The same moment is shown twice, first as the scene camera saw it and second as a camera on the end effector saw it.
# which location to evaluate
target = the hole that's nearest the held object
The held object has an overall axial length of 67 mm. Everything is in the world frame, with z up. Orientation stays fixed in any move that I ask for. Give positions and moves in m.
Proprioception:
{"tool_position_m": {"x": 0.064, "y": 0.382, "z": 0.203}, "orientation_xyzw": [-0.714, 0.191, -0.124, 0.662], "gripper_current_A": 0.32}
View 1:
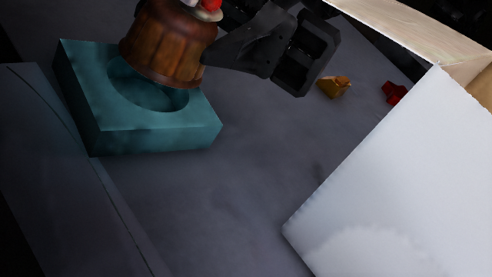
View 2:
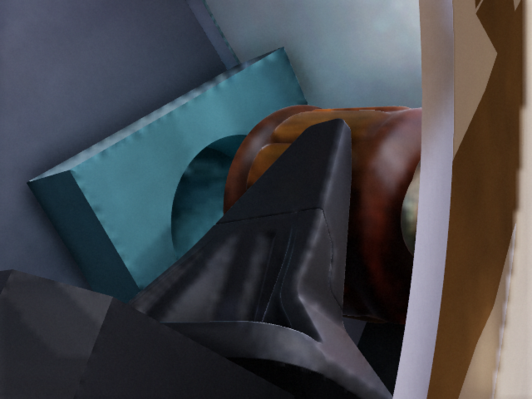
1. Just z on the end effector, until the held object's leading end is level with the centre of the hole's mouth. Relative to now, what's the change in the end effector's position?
{"x": 0.000, "y": 0.000, "z": -0.022}
